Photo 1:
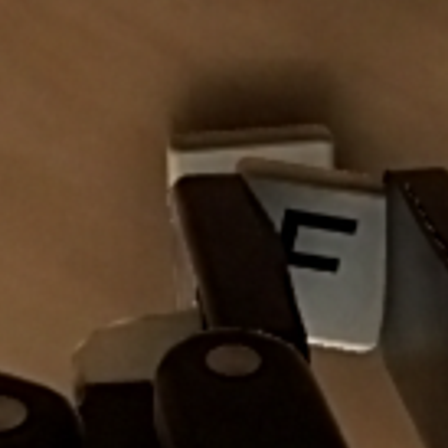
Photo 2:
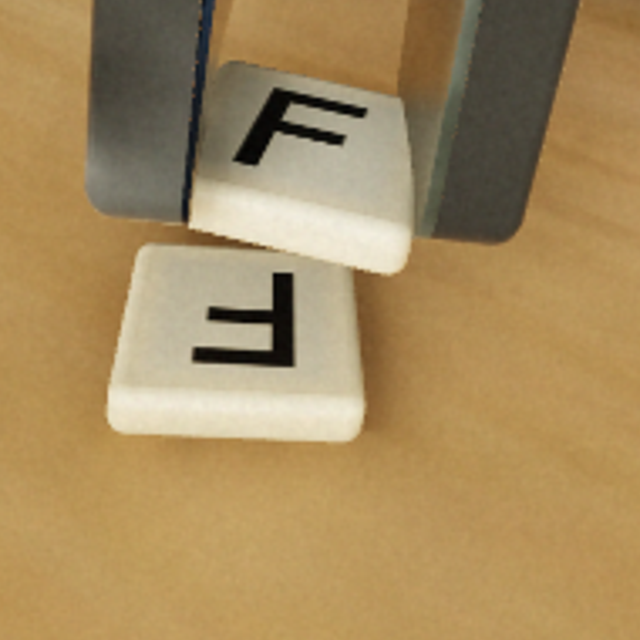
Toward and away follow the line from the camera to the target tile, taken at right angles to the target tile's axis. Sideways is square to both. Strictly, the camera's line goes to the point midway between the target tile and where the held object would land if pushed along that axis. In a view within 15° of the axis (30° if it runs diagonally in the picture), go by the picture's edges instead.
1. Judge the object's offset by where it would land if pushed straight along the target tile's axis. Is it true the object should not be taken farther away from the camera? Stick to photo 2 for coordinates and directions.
Yes

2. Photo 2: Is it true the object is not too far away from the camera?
No

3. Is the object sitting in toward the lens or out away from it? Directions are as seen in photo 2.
out

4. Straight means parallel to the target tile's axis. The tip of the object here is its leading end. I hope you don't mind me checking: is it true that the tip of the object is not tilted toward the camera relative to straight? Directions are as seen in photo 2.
Yes

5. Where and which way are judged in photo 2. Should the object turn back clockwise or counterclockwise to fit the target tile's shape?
counterclockwise

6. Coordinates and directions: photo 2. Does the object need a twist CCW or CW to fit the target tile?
It needs a 15° twist CCW.

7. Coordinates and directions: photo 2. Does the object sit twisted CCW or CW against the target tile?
It sits twisted 15° CW.

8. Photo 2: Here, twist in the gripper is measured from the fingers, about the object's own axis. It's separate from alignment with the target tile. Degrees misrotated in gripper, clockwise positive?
+12°

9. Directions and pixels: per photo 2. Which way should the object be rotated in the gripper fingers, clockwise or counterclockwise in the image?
Counterclockwise

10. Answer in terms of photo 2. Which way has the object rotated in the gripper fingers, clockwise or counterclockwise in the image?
Clockwise

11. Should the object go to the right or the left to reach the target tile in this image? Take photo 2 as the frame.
The left

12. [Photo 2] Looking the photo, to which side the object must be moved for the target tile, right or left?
Left
